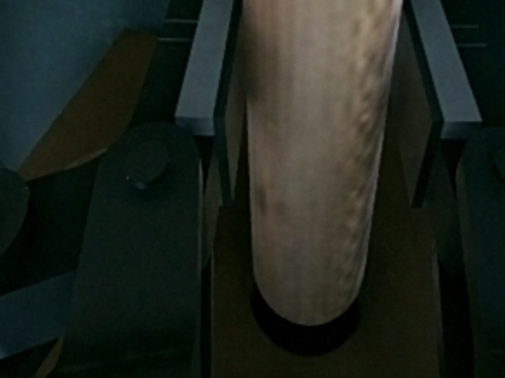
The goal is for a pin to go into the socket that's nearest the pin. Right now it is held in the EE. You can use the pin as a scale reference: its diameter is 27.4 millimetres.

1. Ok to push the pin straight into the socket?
No. Tilt the pin's rear end 5° to the near side, pivoting on its leading end. Shift the pin 3 mm to the near side. Then slide it straight in.
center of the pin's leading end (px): (308, 259)
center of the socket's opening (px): (307, 276)
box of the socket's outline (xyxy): [247, 211, 367, 355]
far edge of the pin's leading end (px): (314, 203)
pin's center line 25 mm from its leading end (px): (311, 197)
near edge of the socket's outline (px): (299, 355)
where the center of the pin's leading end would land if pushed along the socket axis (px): (308, 262)
